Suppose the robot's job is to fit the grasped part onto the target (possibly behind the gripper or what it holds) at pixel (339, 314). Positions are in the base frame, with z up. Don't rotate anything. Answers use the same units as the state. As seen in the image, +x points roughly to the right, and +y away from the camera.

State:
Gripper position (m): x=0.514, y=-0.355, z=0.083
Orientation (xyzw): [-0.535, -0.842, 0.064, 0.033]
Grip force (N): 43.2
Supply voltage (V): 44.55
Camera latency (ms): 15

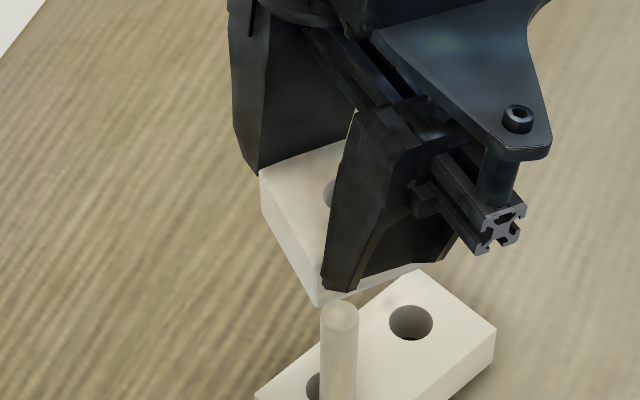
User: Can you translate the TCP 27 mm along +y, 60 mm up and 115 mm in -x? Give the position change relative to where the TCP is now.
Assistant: x=-0.115, y=0.027, z=0.060
